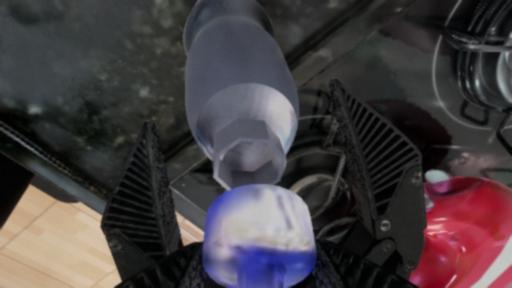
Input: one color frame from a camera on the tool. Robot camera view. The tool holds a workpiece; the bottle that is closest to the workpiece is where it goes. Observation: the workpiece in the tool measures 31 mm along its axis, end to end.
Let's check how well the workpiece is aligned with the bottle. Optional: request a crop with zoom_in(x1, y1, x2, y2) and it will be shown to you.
zoom_in(110, 48, 350, 288)
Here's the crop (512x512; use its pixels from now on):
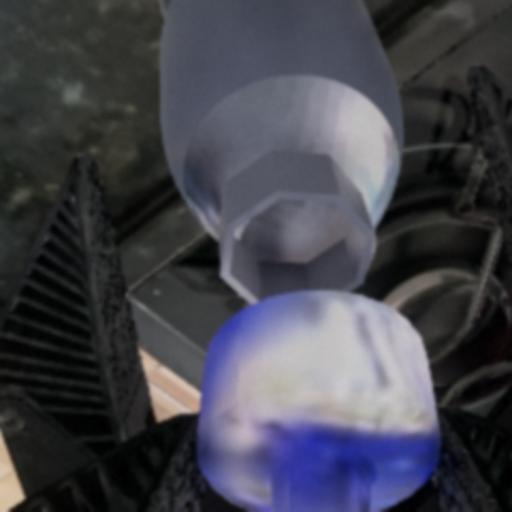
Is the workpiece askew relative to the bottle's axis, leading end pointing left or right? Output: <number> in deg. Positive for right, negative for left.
6
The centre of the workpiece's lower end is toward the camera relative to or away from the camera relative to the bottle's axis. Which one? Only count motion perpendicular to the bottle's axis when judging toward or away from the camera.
away
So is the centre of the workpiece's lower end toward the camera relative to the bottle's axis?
no
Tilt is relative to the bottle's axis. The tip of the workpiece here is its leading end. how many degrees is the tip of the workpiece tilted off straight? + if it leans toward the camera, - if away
+5°
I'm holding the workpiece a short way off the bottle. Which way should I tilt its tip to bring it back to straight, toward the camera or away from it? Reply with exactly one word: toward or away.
away
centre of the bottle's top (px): (297, 256)
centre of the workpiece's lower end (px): (315, 364)
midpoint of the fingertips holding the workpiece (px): (316, 382)
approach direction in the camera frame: [-0.12, -0.55, 0.83]
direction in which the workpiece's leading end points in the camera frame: [-0.02, -0.63, 0.77]
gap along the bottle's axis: 19 mm
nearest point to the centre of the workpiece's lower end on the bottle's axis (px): (313, 343)
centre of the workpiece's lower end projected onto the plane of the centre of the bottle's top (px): (300, 275)
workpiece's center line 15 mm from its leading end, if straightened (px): (331, 454)
